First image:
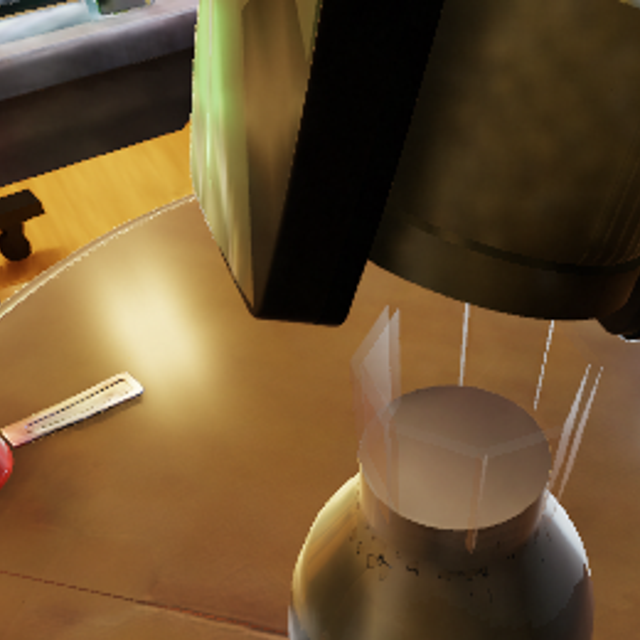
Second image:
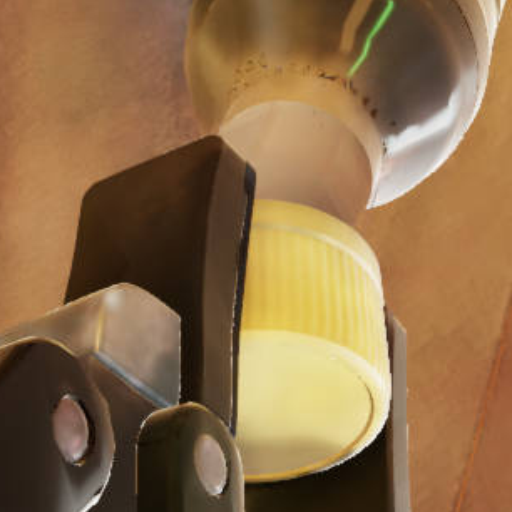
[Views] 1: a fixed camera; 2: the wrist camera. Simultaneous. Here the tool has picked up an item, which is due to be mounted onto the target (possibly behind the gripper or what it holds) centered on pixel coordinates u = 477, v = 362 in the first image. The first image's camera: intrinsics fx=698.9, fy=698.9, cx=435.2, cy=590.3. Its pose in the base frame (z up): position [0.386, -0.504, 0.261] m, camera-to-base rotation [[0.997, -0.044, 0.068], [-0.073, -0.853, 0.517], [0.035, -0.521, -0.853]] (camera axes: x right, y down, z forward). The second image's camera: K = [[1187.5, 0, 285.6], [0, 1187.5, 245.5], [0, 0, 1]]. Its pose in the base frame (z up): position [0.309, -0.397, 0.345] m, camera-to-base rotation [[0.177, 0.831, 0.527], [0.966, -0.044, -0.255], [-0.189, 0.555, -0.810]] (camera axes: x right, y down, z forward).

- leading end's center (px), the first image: (466,224)
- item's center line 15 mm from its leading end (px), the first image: (526,29)
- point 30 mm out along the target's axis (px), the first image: (511,40)
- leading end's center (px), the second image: (251,288)
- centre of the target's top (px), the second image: (267,239)
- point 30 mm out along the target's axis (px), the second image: (217,375)
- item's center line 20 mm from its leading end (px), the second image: (253,416)
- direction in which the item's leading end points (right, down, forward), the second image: [-0.03, -0.73, 0.68]
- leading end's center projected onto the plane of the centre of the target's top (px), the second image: (274,226)
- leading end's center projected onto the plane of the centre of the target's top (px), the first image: (457,353)
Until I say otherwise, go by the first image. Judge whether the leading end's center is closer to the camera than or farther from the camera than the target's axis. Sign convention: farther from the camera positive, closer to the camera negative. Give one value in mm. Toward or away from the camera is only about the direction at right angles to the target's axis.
1
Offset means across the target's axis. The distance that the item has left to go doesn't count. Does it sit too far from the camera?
Yes.
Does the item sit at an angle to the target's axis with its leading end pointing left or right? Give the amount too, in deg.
left, 13 deg
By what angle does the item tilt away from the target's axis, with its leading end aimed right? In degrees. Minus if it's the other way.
-13
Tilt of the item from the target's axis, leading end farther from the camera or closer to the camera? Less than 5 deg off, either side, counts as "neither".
closer
